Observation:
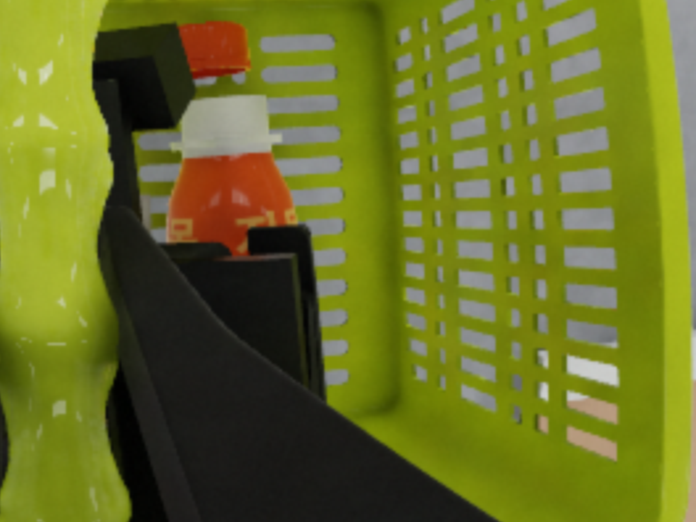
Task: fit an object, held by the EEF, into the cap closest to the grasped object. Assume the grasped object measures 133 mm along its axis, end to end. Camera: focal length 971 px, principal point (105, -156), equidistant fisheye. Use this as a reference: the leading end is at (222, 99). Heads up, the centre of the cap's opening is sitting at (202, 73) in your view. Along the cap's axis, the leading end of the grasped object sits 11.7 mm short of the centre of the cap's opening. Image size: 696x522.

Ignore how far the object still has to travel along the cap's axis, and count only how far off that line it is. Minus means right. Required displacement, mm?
7.1 mm
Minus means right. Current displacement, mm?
-7.1 mm
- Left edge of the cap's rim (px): (157, 77)
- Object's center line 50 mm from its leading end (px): (231, 225)
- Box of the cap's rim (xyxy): [157, 67, 246, 79]
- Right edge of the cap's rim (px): (247, 69)
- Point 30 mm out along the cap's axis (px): (208, 148)
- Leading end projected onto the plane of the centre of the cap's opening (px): (220, 70)
